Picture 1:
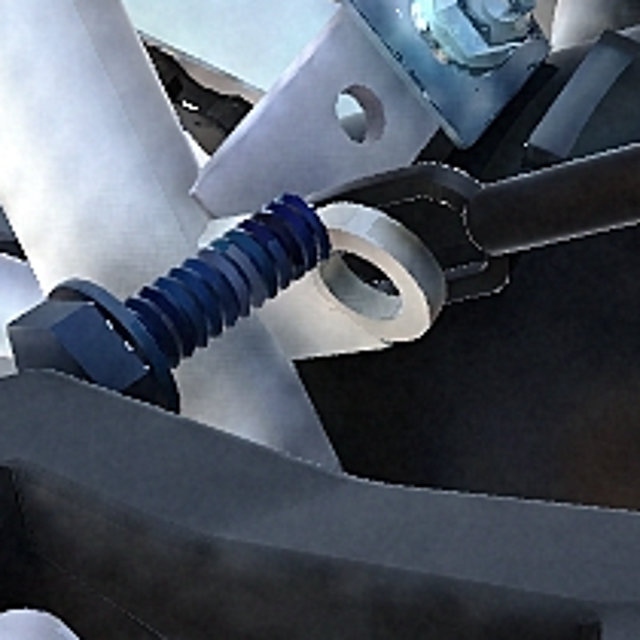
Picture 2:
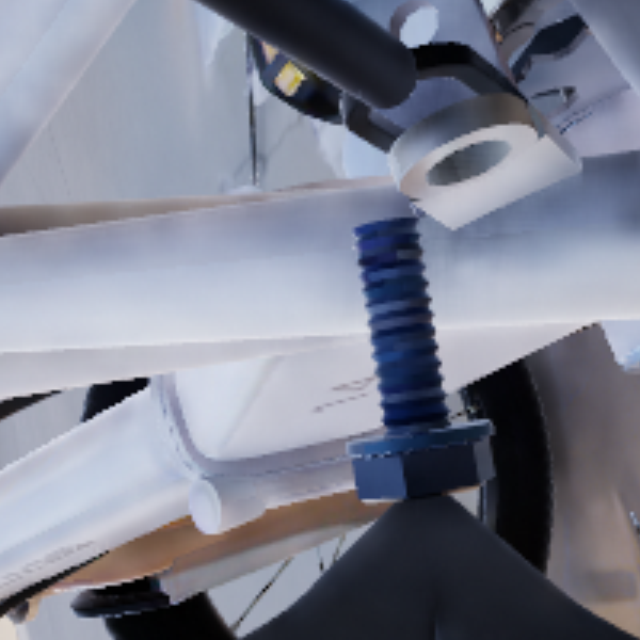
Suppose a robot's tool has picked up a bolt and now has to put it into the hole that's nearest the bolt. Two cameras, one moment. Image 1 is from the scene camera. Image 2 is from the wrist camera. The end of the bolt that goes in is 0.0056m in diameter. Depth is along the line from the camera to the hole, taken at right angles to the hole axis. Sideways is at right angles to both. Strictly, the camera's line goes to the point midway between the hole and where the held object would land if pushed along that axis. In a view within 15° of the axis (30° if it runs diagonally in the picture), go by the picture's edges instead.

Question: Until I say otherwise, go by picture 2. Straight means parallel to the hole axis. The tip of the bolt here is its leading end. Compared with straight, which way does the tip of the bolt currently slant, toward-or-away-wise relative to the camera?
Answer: Toward the camera
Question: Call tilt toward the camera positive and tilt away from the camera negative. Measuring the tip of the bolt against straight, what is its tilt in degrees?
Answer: +10°
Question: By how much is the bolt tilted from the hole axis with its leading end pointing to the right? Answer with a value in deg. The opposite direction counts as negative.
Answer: 11
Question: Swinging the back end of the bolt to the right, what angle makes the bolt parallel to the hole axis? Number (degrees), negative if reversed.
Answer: 11
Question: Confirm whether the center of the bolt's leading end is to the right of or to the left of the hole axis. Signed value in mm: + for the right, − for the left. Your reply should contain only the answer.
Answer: -8.1
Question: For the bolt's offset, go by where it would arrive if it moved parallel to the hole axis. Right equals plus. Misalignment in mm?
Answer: -8.1 mm
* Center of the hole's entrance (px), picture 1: (360, 286)
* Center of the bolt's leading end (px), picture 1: (302, 228)
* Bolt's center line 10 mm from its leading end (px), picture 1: (198, 300)
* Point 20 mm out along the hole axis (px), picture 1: (215, 483)
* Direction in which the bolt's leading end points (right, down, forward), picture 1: [0.63, -0.53, 0.57]
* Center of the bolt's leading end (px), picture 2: (385, 225)
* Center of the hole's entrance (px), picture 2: (468, 163)
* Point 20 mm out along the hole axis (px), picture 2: (555, 390)
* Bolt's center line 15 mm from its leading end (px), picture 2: (414, 406)
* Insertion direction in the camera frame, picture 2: [-0.30, -0.92, 0.26]
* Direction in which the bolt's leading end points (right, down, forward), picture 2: [-0.15, -0.99, 0.06]
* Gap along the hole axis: 2.6 mm
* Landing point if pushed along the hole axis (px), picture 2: (375, 197)
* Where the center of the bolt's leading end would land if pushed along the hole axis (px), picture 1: (320, 204)
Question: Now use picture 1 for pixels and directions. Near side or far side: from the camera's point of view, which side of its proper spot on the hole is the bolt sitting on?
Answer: Near side
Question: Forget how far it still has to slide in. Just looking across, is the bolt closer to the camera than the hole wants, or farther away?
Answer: closer
